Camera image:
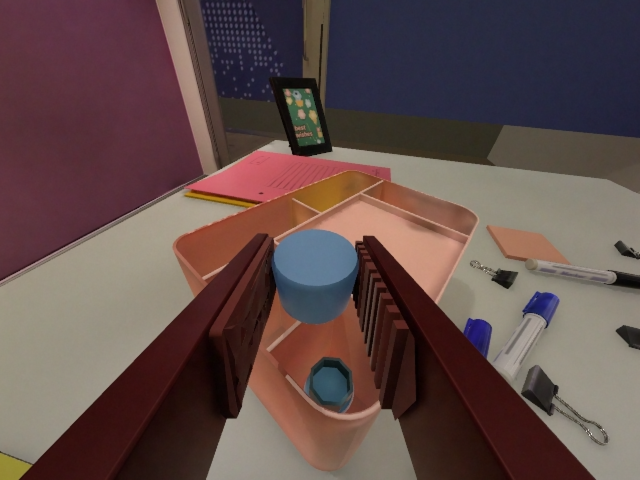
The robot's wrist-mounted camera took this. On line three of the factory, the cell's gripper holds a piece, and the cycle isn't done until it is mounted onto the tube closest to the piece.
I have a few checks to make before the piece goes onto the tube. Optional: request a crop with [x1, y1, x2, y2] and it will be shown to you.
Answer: [210, 210, 480, 480]
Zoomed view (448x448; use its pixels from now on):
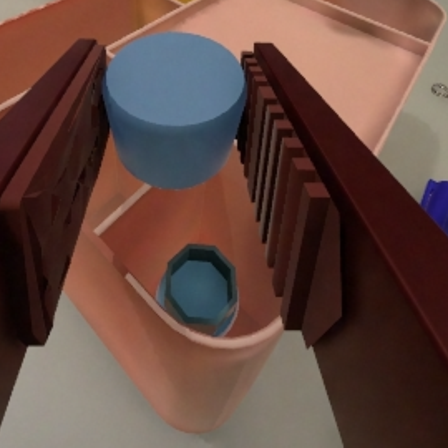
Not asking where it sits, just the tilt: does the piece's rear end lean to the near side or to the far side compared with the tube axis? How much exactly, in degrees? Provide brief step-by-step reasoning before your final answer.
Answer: Bottom at [173, 140]
20 mm back along its center line: [175, 75]
If it were straight, that would be at [178, 74]
The difference has a component of 1.5 px to the near side
At about 3.49 px/mm, that's 1.5 / 3.49 = 0.4 mm
Its rear end leans asin(0.4 / 20) = 1° that way, so its bottom points to the far side
Answer: 1 degree to the near side
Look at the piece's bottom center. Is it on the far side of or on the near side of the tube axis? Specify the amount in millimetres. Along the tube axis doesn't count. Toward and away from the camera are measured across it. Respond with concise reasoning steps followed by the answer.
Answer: Bottom at [173, 140], tube at [201, 281]
Gap along the axis ≈ 43.7 mm
Pushed straight on, it lands at [167, 233]
Its miss has a component of 40.9 px to the far side
Scale that way ≈ 3.7 px/mm
Offset = 40.9 / 3.7 = 11.1 mm
Answer: 11.1 mm to the far side
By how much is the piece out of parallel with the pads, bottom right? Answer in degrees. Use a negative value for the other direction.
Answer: 0
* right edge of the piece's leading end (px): [230, 148]
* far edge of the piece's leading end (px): [181, 100]
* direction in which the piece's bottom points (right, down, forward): [-0.03, 0.78, 0.62]
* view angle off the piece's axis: 37 degrees
